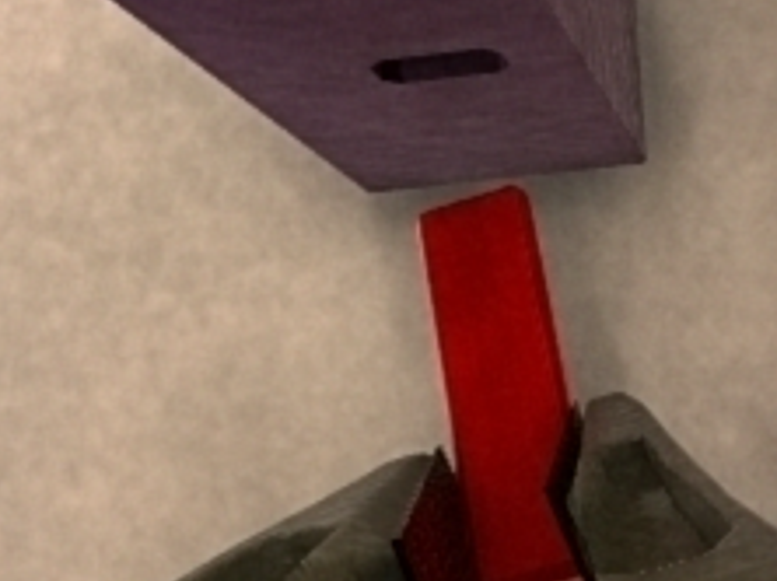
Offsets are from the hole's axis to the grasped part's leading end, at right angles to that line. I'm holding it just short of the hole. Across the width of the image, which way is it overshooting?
To the right.
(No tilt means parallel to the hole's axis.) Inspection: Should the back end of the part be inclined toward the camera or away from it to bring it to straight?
The back end should be inclined 14° away from the camera.
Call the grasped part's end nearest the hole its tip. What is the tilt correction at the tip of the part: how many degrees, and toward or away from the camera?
14° toward the camera
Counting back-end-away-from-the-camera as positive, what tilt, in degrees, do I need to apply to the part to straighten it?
14 degrees
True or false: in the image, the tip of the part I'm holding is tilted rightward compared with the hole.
False
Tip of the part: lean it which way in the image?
Right
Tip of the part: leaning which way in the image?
Left
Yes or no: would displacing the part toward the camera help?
Yes
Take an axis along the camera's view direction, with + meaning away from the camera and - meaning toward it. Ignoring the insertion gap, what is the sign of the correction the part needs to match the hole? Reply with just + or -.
-
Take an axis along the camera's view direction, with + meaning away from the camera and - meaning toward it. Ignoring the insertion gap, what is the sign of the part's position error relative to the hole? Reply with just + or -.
+
